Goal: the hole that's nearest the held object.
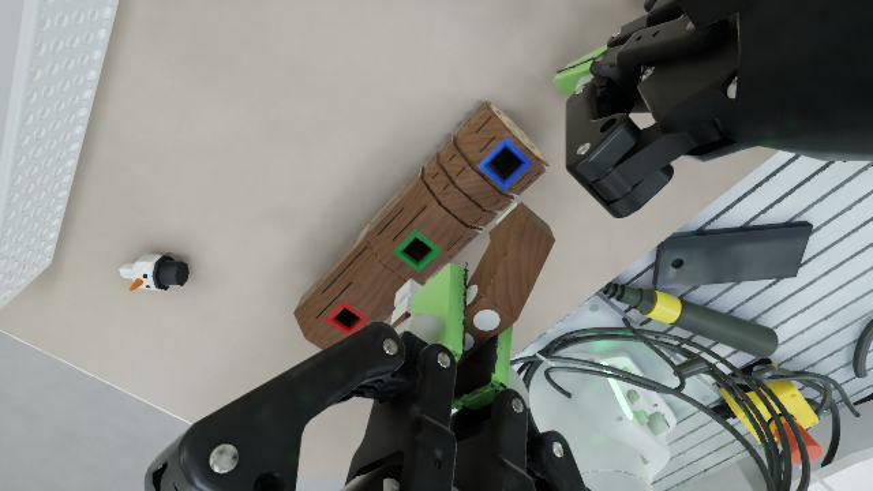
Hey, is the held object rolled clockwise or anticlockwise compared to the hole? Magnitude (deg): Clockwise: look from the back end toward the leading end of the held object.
Anticlockwise, 1°
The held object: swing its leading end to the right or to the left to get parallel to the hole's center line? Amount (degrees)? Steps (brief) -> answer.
Leading end at x=412, y=288
20 mm back along its center line: x=409, y=312
If it were straight, that would be at x=409, y=312
The difference has a component of 0.0 px to the right
At about 2.07 px/mm, that's 0.0 / 2.07 = 0.0 mm
Its back end leans asin(0.0 / 20) = 0° that way
Answer: 0°
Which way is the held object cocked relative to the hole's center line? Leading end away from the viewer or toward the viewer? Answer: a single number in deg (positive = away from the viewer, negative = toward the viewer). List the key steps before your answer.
Leading end at x=412, y=288
20 mm back along its center line: x=409, y=312
If it were straight, that would be at x=409, y=312
The difference has a component of 0.1 px toward the viewer
At about 1.64 px/mm, that's 0.1 / 1.64 = 0.1 mm
Its back end leans asin(0.1 / 20) = 0° that way
Answer: 0
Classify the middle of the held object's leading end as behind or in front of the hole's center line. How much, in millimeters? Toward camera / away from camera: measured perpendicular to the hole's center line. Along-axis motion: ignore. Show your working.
Leading end at x=412, y=288, hole at x=417, y=251
Gap along the axis ≈ 34.2 mm
Pushed straight in, it lands at x=416, y=254
Its miss has a component of 3.0 px away from the viewer
Scale that way ≈ 1.46 px/mm
Offset = 3.0 / 1.46 = 2.1 mm
Answer: Behind, 2.1 mm
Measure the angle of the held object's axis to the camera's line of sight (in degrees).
35°
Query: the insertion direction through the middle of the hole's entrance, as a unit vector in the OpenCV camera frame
[0.03, -0.50, 0.87]
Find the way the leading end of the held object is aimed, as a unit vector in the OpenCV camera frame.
[0.02, -0.49, 0.87]
